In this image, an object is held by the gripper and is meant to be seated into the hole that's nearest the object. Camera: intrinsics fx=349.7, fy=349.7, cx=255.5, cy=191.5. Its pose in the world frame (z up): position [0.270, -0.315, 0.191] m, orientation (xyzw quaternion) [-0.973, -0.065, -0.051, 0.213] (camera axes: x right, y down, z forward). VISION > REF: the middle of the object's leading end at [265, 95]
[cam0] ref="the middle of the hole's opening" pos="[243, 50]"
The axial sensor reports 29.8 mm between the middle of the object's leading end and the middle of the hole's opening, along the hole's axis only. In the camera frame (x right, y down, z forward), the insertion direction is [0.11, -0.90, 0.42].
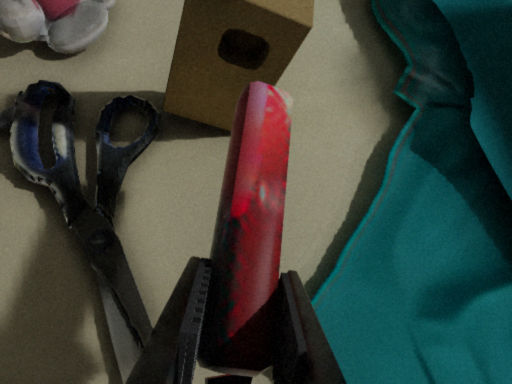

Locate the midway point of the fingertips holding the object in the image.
[239, 296]
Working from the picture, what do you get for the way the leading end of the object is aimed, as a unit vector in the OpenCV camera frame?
[0.11, -0.89, 0.44]
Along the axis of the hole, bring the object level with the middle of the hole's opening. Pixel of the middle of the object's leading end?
[271, 43]
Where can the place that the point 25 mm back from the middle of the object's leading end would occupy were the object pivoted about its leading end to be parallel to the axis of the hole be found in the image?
[259, 146]
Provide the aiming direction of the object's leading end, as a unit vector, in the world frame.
[0.01, 1.00, -0.02]
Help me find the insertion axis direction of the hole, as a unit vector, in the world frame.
[0.00, 1.00, 0.00]
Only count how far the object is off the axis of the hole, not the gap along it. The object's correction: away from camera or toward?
Away from the camera.
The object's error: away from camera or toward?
Toward the camera.
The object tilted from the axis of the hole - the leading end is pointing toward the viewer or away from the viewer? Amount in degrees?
away, 1°
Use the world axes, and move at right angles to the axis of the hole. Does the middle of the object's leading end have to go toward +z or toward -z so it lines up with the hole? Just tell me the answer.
-z
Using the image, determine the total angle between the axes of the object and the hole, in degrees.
1°
